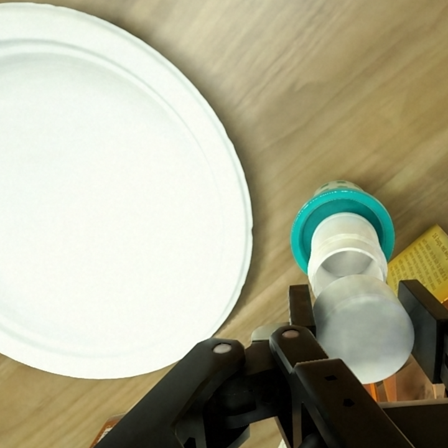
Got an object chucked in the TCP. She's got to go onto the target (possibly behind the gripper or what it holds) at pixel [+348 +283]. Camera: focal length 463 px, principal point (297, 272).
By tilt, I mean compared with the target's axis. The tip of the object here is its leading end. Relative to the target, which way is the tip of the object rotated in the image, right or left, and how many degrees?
Left, 7 degrees
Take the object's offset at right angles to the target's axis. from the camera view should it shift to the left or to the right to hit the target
to the left
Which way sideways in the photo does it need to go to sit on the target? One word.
left
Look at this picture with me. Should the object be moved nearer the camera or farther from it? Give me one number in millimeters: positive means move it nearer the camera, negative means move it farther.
+5.0 mm
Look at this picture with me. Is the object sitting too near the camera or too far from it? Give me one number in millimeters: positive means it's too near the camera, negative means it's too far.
-5.0 mm
